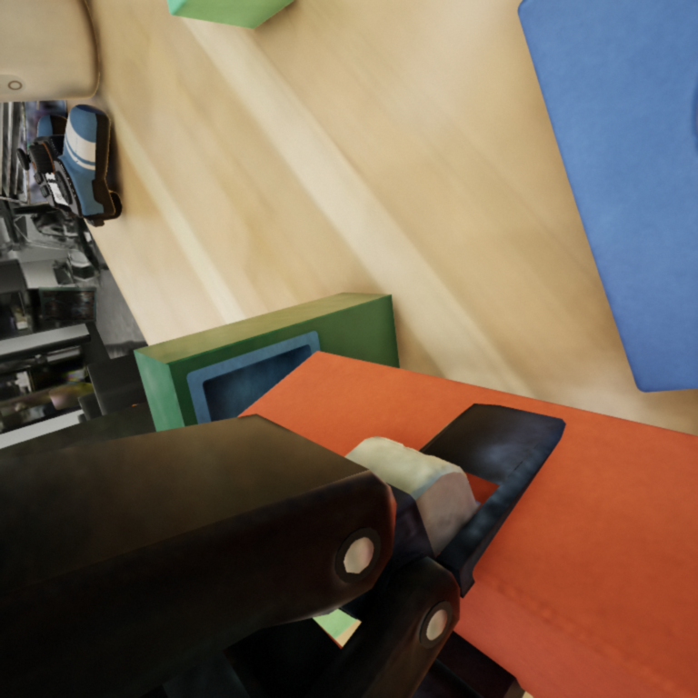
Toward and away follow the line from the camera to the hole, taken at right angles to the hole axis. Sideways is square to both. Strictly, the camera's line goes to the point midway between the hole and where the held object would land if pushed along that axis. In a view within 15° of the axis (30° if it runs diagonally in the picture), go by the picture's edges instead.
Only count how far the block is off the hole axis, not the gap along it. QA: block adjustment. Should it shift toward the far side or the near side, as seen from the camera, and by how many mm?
Near side, 7 mm

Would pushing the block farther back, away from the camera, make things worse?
Yes

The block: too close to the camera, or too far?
Too far

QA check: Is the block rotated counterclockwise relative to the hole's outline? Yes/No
Yes

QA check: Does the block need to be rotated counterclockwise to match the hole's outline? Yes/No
No

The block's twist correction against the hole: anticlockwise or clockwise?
The twist correction is clockwise.
